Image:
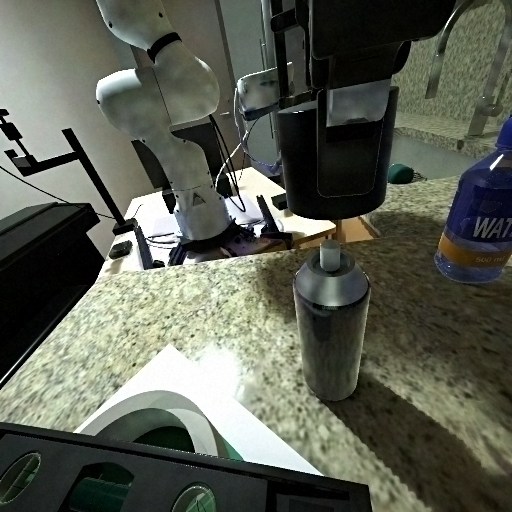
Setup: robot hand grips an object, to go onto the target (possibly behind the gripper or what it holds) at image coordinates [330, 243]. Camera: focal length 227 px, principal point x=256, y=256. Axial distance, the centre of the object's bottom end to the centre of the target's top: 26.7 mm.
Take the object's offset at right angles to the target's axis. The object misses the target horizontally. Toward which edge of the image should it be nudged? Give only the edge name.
left
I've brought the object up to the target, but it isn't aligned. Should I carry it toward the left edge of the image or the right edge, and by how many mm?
The left edge, 1 mm
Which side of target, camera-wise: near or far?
Far.
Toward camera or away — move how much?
5 mm toward the camera.
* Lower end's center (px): x=333, y=198
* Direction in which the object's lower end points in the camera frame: [0.19, 0.80, 0.56]
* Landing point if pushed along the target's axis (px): x=332, y=238
